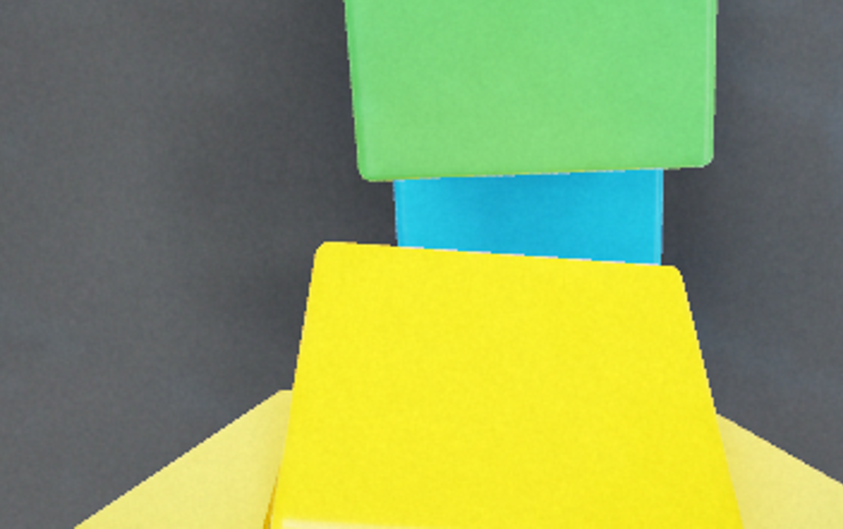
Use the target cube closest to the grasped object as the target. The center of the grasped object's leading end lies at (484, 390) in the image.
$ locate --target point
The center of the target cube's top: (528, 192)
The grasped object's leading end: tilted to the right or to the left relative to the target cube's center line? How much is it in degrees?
Right, 1°
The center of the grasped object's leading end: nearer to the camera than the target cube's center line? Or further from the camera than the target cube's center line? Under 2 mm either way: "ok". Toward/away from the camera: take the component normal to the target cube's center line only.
ok
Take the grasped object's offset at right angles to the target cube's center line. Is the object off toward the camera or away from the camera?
toward the camera
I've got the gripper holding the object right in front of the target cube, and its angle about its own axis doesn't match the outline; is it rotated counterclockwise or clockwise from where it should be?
It's rotated 6° clockwise from where it should be.
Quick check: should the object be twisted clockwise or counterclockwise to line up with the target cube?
counterclockwise
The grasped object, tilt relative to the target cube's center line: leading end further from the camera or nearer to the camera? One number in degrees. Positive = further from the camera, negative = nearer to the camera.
-3
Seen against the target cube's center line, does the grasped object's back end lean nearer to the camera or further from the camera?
Further
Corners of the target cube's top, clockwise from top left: (385, 73), (668, 63), (662, 302), (399, 310)
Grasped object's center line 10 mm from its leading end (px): (486, 478)
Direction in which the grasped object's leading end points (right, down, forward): [0.03, -0.40, 0.92]
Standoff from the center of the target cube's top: 33.6 mm
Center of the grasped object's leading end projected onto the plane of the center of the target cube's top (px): (473, 189)
